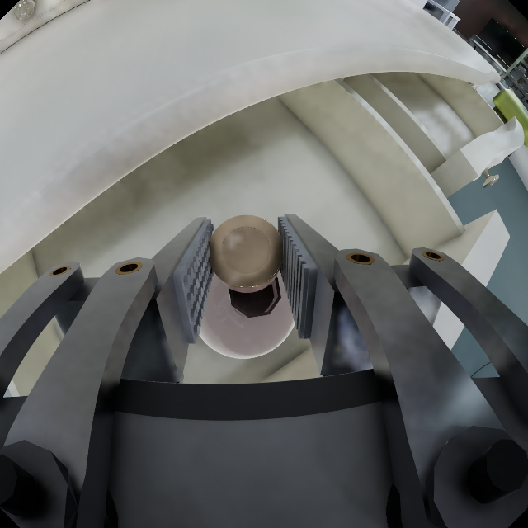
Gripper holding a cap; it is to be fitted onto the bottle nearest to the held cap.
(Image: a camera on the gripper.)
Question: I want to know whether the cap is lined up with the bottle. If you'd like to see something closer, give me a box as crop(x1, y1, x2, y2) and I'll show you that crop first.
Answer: crop(180, 190, 350, 360)
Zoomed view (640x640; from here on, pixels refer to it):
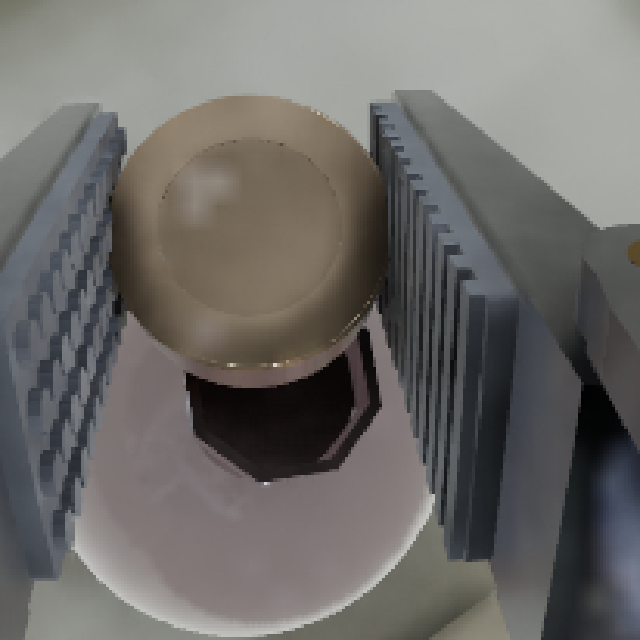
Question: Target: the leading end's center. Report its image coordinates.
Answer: [252, 261]
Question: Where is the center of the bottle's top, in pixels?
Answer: [282, 382]
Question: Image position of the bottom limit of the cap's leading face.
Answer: [250, 389]
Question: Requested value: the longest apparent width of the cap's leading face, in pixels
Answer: 254
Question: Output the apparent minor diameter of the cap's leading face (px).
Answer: 245
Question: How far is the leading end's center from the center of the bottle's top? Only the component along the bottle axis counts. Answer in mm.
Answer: Unclear when looking along the axis: probably 0 to 9 mm. A look from the side would settle it.
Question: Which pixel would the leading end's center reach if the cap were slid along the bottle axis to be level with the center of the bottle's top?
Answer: [250, 271]
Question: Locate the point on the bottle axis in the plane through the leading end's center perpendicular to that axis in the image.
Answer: [286, 377]
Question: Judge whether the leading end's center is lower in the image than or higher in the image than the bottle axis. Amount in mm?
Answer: 13.2 mm higher
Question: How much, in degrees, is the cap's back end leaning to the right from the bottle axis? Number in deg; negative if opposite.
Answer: -5
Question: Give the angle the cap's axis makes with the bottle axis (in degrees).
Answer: 5
